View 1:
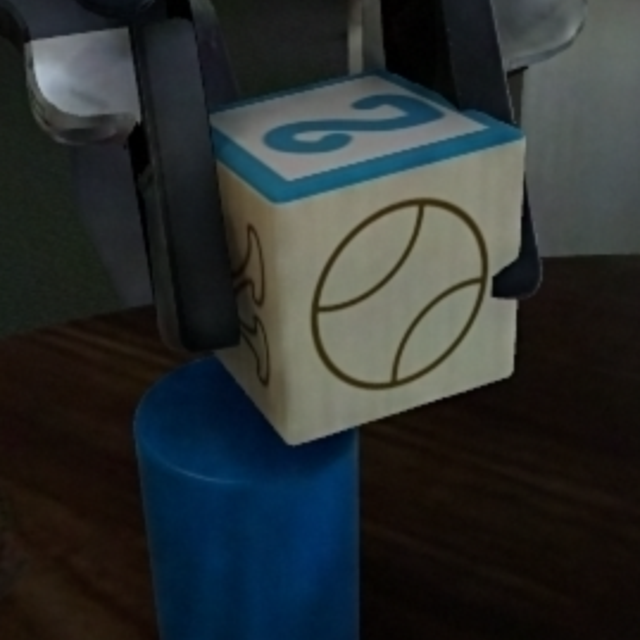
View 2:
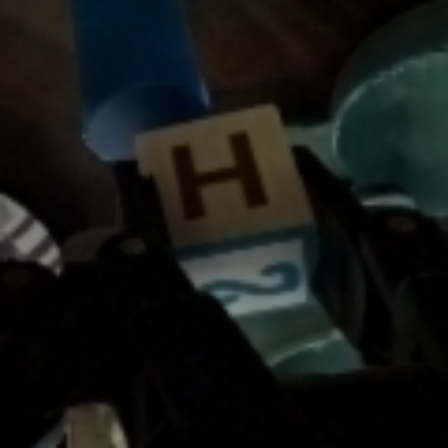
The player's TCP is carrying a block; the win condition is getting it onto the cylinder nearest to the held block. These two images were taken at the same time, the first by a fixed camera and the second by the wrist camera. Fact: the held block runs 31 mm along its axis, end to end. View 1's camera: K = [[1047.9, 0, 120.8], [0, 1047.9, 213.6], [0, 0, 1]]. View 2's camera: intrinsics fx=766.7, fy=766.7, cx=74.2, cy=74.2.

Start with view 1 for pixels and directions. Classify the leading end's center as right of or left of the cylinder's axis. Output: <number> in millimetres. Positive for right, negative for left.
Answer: 12.9
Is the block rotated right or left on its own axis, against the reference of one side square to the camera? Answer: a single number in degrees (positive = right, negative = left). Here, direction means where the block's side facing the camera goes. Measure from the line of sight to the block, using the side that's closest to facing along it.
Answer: 29
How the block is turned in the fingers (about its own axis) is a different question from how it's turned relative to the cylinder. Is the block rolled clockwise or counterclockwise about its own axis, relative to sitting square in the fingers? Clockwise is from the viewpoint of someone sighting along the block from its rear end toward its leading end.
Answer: Counterclockwise
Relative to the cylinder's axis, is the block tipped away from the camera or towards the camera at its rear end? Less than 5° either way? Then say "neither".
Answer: neither
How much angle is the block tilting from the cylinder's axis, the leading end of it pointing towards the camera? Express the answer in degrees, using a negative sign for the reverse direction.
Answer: 1
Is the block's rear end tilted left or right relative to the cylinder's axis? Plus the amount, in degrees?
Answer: 0°
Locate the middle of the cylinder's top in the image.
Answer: (243, 410)
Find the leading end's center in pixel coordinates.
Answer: (342, 352)
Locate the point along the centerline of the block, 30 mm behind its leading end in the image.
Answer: (337, 130)
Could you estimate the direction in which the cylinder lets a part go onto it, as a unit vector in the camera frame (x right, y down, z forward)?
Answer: [0.11, 0.89, 0.44]
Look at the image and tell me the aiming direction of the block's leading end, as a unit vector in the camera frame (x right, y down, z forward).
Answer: [0.11, 0.90, 0.42]
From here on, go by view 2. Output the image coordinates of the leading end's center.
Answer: (210, 158)
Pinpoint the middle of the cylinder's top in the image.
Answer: (148, 128)
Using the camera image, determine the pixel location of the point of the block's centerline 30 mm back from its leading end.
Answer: (241, 279)
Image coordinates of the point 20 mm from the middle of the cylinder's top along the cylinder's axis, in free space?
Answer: (162, 201)
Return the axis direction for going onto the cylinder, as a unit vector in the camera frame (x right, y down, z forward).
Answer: [-0.07, -0.71, 0.70]
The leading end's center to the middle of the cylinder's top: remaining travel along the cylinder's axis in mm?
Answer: 8.2 mm
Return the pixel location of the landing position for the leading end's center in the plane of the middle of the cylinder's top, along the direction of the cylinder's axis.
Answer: (203, 130)
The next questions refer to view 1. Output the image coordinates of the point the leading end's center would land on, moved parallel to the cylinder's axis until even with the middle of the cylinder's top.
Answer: (343, 405)
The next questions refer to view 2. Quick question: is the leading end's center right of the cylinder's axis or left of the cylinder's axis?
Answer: Right
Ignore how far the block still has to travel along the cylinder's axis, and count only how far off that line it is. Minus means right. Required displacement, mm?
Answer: 12.1 mm
